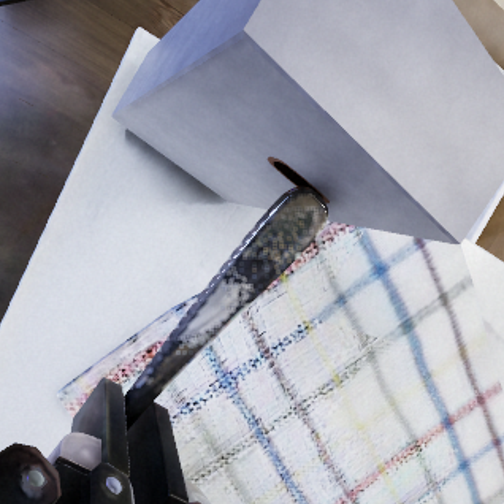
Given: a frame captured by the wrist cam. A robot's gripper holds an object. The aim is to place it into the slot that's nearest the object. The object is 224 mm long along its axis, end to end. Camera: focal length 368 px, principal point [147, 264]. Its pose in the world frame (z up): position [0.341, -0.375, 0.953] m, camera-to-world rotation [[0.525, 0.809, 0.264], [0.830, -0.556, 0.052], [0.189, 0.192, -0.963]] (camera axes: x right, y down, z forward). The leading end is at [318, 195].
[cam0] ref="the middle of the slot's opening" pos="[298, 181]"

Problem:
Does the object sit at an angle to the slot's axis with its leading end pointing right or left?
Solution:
right
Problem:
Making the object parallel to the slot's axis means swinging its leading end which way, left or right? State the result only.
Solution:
left
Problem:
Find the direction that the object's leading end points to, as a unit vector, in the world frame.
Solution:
[-0.33, 0.93, 0.14]
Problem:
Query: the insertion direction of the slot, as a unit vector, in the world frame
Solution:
[-0.43, 0.90, 0.00]
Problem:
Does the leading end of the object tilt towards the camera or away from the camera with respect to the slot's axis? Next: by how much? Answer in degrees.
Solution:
towards, 4.0°
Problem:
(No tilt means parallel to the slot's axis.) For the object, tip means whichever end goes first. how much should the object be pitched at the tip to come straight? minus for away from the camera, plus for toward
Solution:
-4.0°
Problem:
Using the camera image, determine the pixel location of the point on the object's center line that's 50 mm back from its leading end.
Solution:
[208, 317]
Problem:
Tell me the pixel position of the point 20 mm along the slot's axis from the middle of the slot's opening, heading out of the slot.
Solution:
[262, 237]
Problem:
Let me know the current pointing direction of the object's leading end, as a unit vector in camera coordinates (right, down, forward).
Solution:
[0.63, -0.76, -0.18]
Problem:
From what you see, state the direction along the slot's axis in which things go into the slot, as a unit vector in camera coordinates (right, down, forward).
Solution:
[0.52, -0.85, -0.07]
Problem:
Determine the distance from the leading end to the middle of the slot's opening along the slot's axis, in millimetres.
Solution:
1 mm
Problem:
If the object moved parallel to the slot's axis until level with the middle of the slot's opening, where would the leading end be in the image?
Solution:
[320, 192]
